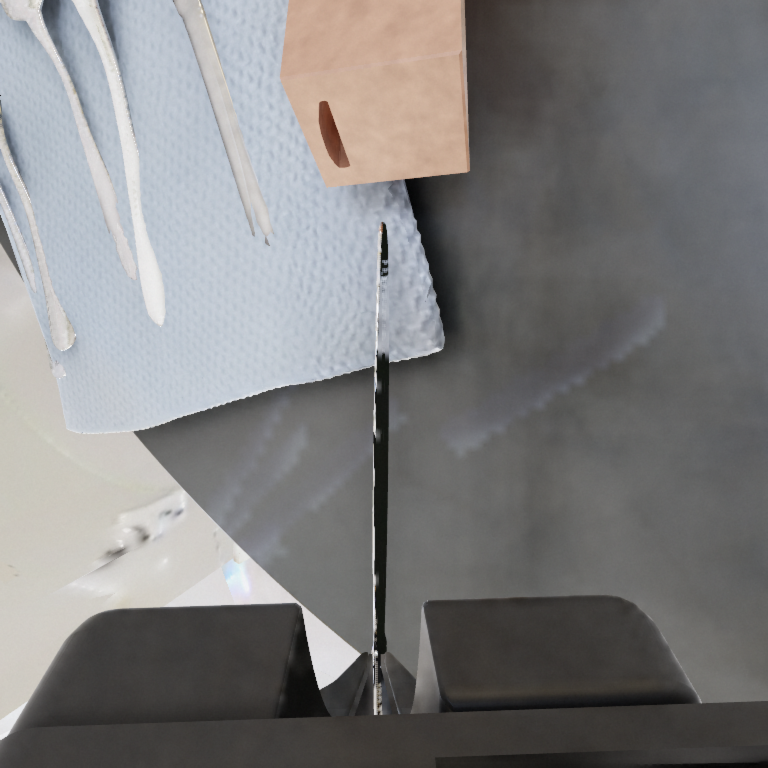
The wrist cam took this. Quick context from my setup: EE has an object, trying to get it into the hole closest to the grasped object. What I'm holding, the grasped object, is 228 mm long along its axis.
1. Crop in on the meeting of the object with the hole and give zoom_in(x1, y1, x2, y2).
zoom_in(90, 40, 560, 510)
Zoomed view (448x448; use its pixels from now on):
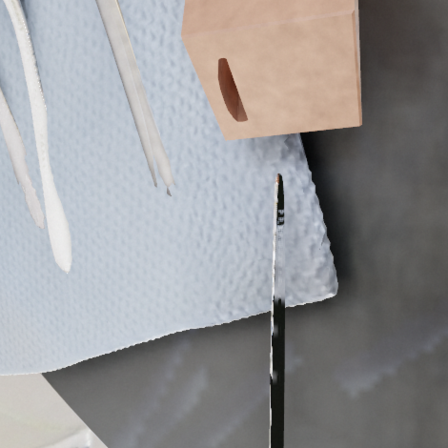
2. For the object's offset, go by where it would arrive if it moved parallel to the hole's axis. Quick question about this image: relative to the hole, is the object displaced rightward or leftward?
It's displaced rightward.
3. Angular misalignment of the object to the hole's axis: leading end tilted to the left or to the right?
left
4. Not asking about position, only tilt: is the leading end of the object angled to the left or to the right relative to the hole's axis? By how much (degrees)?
left, 3°
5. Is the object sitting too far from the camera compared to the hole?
Yes
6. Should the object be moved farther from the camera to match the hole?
No
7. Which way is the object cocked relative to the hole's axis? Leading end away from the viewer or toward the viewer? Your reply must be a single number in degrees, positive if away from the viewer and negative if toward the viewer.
-31
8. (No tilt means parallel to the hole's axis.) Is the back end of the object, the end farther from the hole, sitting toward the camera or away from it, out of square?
Away from it
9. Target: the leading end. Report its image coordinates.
(279, 173)
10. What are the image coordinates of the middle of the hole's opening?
(229, 92)
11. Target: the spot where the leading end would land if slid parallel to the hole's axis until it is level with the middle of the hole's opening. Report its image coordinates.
(279, 148)
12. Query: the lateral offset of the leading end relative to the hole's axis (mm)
21 mm
